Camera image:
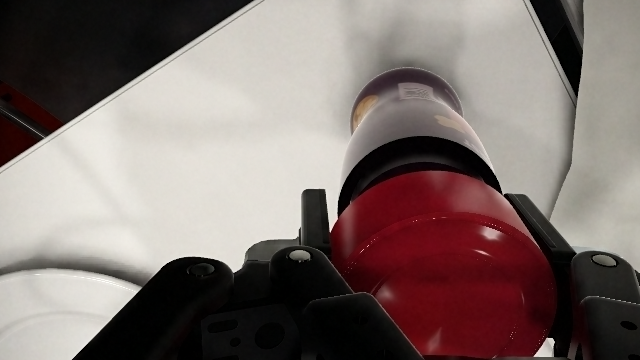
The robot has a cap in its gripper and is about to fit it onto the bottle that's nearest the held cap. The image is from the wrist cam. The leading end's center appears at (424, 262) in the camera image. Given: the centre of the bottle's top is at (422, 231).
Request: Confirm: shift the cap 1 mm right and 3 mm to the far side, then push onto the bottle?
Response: Not yet. Swing the cap's back end 5° left and 4° to the near side, pivoting on its leading end. Then make that move, and guide it straight on.
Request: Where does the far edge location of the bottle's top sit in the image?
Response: (431, 296)
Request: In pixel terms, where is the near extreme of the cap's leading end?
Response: (411, 171)
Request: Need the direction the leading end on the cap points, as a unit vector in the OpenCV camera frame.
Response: [-0.02, -0.42, 0.91]
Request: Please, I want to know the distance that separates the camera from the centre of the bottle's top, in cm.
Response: 17.7 cm
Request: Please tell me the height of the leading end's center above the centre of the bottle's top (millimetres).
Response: 23 mm
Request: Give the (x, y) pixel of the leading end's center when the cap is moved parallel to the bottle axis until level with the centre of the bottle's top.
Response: (418, 221)
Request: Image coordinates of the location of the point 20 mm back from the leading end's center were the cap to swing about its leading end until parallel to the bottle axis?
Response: (431, 308)
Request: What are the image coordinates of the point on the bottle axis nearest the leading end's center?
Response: (428, 273)
